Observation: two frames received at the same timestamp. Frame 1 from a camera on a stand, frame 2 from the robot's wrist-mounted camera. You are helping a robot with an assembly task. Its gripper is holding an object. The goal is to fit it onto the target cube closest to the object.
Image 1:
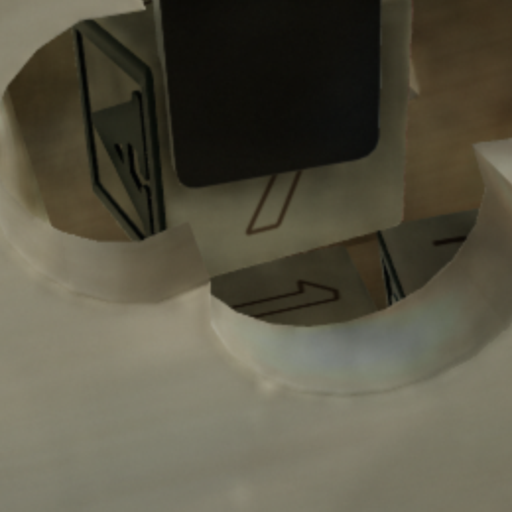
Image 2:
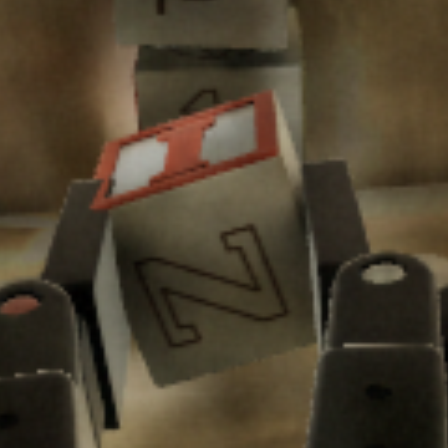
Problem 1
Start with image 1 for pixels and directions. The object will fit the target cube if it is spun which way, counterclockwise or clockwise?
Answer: clockwise

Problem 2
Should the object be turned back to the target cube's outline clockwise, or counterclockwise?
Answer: clockwise

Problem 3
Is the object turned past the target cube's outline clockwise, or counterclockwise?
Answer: counterclockwise

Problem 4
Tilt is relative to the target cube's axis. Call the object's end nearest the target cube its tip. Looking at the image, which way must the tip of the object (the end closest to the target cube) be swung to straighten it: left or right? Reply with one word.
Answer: right
